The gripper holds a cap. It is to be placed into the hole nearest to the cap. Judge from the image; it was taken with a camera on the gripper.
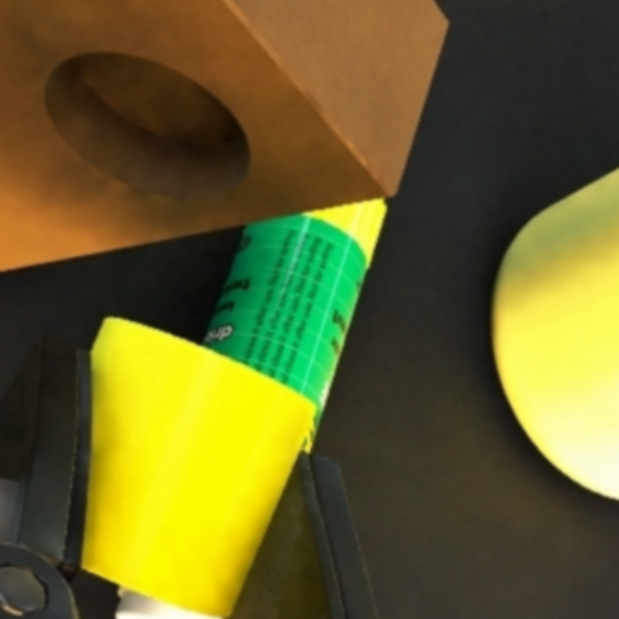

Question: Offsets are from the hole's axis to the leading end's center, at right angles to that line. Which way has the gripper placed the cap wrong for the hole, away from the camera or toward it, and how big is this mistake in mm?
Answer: Toward the camera, 9 mm.
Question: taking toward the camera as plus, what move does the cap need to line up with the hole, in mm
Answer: -9 mm
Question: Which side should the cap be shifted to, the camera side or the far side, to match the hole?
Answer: The far side, 9 mm.
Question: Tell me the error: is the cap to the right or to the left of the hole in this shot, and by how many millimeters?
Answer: To the right, 20 millimeters
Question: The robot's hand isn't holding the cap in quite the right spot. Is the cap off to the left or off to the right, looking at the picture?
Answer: It's off to the right.
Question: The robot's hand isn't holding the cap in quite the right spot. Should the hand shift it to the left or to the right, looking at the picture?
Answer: It should shift it to the left.
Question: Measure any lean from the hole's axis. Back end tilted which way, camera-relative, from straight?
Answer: Away from the camera.
